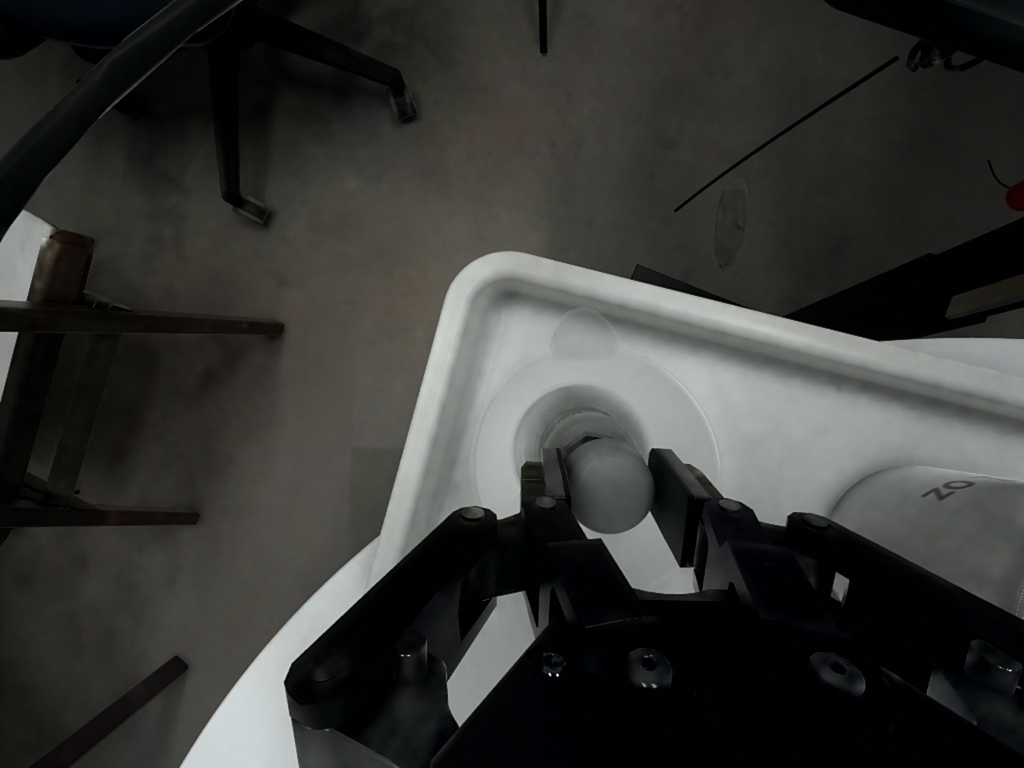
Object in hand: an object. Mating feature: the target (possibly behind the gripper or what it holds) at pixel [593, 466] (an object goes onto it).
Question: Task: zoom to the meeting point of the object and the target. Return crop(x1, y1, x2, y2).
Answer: crop(500, 390, 670, 560)
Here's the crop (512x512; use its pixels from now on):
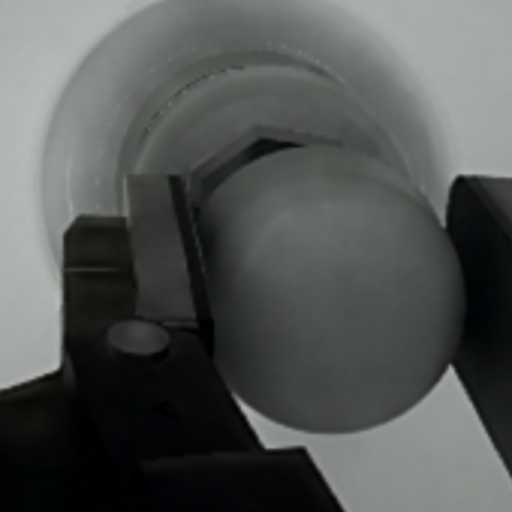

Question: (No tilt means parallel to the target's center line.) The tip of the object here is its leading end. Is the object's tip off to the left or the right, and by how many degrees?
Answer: The left, 5°

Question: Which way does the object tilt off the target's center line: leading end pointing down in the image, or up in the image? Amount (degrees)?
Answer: up, 8 degrees

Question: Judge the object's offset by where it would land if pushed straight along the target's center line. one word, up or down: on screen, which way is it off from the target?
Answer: down

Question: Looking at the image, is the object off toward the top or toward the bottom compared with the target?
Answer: It's off toward the bottom of the image.

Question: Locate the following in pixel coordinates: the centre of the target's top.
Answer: (282, 230)

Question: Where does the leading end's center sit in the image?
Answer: (316, 281)

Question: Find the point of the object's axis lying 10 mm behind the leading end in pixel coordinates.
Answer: (334, 307)

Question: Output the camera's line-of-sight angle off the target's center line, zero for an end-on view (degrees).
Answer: 7 degrees

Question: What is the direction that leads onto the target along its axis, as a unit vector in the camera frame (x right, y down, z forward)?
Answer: [0.09, 0.06, 0.99]

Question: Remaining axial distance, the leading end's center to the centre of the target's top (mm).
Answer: Can't tell exactly from nearly end-on: roughly 0 to 12 mm. A side view would settle it.

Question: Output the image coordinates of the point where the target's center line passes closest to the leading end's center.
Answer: (285, 235)

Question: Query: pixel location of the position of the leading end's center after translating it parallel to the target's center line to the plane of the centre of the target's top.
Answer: (311, 275)
